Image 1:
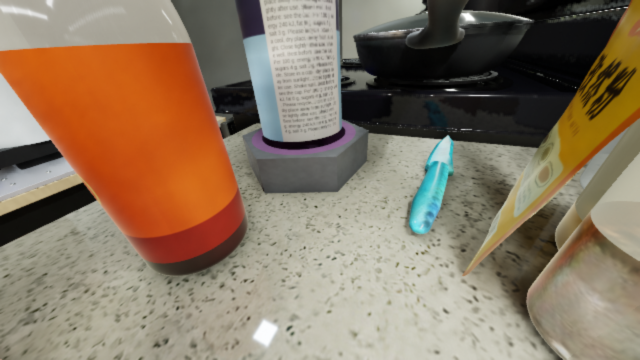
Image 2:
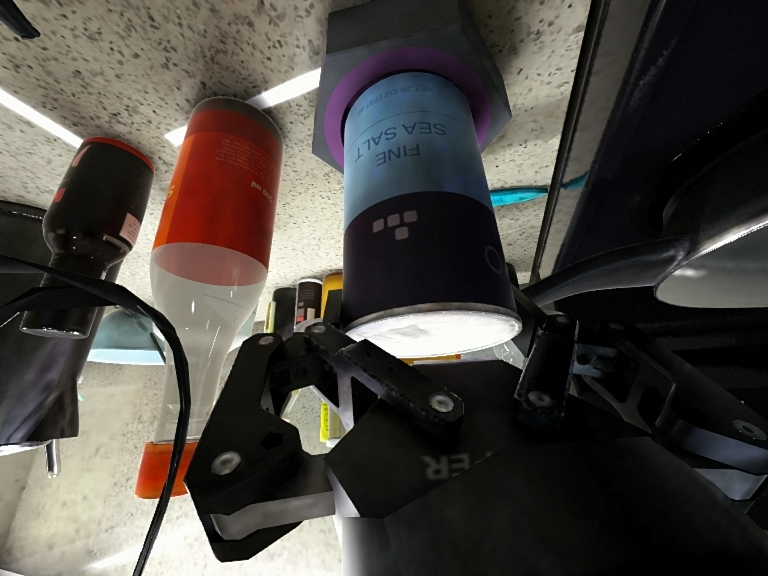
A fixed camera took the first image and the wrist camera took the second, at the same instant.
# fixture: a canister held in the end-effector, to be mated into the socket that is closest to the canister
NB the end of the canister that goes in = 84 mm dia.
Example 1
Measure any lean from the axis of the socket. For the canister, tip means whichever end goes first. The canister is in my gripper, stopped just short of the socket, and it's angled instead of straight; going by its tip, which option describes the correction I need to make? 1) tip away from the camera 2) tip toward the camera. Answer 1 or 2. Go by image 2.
2
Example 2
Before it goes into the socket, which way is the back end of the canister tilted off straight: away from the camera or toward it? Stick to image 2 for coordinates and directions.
The back end is tilted 2° toward the camera.
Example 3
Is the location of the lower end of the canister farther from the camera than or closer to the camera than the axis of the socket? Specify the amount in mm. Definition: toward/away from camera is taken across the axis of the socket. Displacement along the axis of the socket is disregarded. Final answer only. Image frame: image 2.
2.0 mm closer
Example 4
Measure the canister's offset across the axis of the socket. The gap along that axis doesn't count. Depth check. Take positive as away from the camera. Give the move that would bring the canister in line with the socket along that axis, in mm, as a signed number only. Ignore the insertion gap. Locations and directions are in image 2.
+2.0
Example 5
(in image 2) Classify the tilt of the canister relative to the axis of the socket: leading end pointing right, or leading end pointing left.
left
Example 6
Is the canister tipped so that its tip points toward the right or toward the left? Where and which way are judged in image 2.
Its tip points toward the left.
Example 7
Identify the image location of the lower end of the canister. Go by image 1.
(302, 128)
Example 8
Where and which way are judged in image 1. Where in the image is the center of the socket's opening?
(303, 132)
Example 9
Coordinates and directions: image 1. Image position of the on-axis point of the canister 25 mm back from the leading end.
(300, 104)
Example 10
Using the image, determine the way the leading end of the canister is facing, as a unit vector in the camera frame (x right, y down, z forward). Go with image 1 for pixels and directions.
[0.07, 0.87, 0.49]
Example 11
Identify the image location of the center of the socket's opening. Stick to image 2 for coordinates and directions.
(406, 136)
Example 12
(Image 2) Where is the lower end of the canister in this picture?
(407, 138)
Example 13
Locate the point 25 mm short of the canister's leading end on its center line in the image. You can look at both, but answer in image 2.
(410, 166)
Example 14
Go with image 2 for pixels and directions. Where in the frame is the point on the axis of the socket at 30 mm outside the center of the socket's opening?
(408, 171)
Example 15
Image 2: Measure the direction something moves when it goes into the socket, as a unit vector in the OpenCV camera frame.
[-0.03, -0.93, 0.36]
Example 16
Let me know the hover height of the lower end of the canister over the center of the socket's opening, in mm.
4.1
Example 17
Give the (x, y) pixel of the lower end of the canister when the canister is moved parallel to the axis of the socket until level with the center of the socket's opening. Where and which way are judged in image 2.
(407, 133)
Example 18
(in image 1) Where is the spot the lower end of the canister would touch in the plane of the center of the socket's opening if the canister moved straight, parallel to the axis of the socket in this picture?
(303, 132)
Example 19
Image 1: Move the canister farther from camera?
No
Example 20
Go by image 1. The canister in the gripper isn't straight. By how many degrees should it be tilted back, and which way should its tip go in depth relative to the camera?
3°, tip away from the camera
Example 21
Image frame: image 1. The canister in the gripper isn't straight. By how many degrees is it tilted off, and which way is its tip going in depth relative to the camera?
3°, tip toward the camera
